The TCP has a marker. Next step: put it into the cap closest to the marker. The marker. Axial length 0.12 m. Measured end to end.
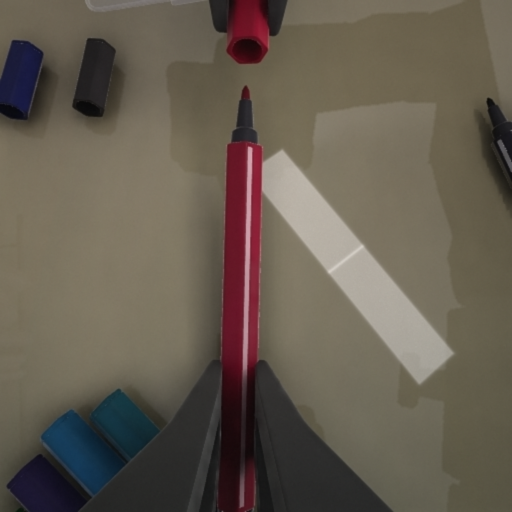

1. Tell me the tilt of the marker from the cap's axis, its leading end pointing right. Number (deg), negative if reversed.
-1
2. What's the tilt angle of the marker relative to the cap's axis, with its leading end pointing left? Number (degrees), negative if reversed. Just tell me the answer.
1
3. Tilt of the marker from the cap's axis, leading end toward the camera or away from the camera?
Toward
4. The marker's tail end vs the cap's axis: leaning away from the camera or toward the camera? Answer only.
Away
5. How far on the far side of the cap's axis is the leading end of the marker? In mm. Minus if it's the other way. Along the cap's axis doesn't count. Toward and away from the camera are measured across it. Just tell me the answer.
3.9
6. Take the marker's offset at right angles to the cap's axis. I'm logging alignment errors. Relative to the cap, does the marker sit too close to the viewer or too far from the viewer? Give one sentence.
It sits too far from the viewer.
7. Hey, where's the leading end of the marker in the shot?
[245, 85]
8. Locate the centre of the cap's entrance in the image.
[247, 51]
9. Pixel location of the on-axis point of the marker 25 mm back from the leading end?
[243, 174]
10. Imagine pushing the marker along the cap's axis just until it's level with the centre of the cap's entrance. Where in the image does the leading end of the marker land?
[246, 61]
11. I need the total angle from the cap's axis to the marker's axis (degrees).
11 deg
